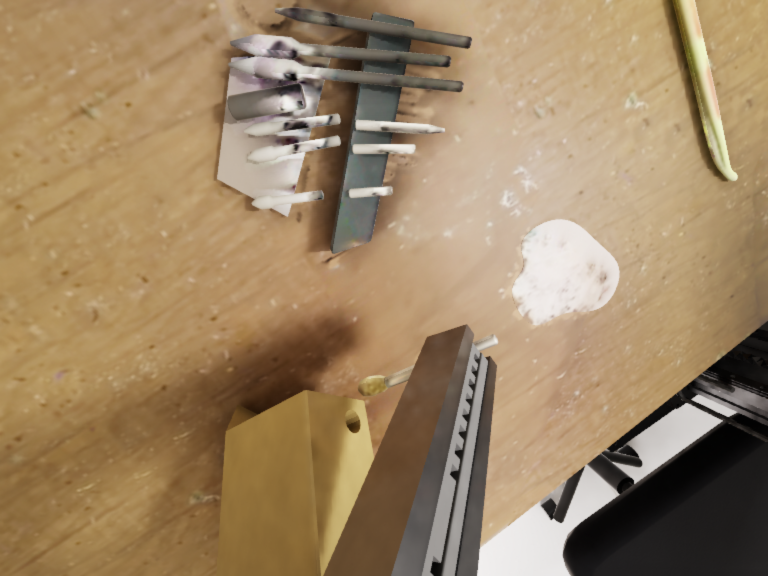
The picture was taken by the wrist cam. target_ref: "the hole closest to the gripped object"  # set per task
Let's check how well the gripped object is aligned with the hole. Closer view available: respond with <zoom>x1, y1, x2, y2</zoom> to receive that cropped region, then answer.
<zoom>330, 350, 440, 460</zoom>
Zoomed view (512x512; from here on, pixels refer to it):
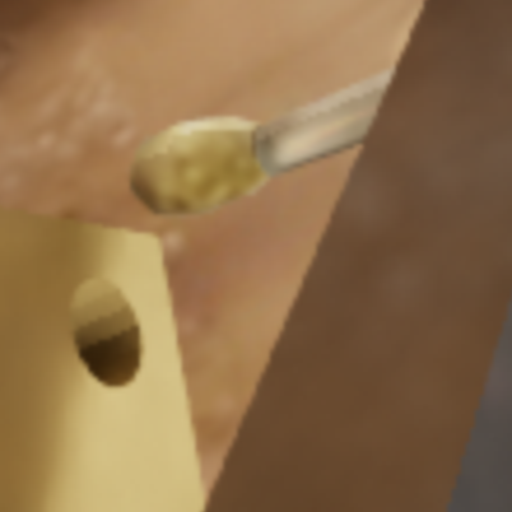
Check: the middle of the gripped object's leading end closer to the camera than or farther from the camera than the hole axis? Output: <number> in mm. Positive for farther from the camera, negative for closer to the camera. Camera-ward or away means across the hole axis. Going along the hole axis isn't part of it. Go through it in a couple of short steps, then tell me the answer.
Leading end at (141, 186), hole at (107, 331)
Gap along the axis ≈ 1.6 mm
Pushed straight in, it lands at (123, 195)
Its miss has a component of 64.6 px farther from the camera
Scale that way ≈ 9.4 px/mm
Offset = 64.6 / 9.4 = 6.9 mm
So: +6.9
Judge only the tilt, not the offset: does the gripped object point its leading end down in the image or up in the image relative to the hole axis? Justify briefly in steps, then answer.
Leading end at (141, 186)
10 mm back along its center line: (257, 140)
If it were straight, that would be at (259, 130)
The difference has a component of 8.3 px down in the image
At about 16.08 px/mm, that's 8.3 / 16.08 = 0.5 mm
Its tail end leans asin(0.5 / 10) = 3° that way, so its leading end points up in the image
So: Up
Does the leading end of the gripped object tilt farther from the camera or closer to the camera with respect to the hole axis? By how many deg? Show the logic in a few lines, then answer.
If it were straight, the gripped object would be seen about 55° from end-on
It's seen about 51° from end-on
Its tail end leans 55 - 51 = 4° closer to the camera, so its leading end points farther from the camera
So: Farther, 4°
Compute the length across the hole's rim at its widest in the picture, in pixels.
112 px
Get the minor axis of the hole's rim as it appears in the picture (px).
66 px
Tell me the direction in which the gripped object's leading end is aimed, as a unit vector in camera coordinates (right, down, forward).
[-0.77, 0.44, 0.46]
